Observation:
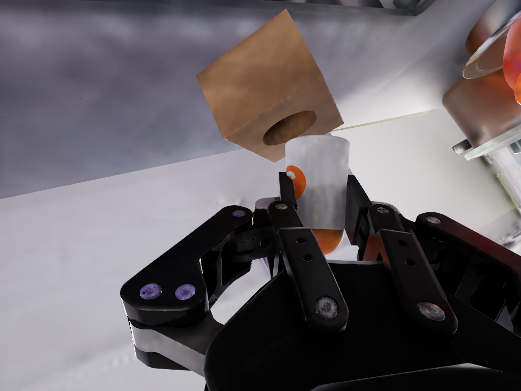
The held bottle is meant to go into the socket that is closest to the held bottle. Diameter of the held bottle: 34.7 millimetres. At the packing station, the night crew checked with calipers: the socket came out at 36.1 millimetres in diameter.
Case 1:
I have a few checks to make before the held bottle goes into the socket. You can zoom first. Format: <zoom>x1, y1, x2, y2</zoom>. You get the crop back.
<zoom>170, 20, 480, 330</zoom>
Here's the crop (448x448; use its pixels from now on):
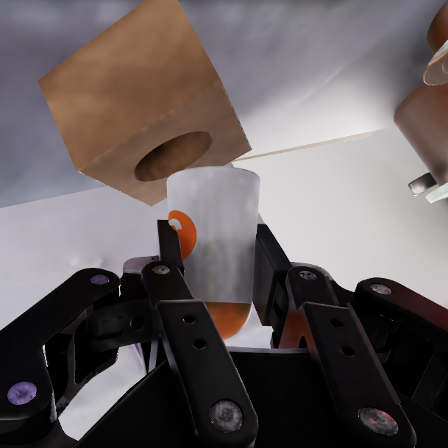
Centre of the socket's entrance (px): [173, 158]
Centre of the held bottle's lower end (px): [212, 179]
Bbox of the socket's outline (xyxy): [133, 131, 212, 181]
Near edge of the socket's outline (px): [164, 142]
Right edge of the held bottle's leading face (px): [260, 177]
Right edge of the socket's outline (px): [212, 137]
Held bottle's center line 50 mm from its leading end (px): [210, 313]
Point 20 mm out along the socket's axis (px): [193, 199]
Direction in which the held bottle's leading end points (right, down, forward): [0.04, -0.99, 0.12]
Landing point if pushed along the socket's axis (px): [190, 135]
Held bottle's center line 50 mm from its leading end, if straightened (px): [274, 301]
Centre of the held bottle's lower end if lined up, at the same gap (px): [193, 199]
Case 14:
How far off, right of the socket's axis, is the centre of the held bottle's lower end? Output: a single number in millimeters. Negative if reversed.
10.0
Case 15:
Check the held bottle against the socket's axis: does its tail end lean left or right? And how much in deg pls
Left, 26 degrees
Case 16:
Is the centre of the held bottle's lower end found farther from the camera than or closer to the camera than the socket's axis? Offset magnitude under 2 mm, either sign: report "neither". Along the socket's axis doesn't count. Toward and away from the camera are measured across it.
Closer
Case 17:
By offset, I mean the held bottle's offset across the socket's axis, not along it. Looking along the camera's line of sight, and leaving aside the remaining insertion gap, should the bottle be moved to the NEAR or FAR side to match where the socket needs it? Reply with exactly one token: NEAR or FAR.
FAR
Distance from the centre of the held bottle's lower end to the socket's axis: 16.0 mm
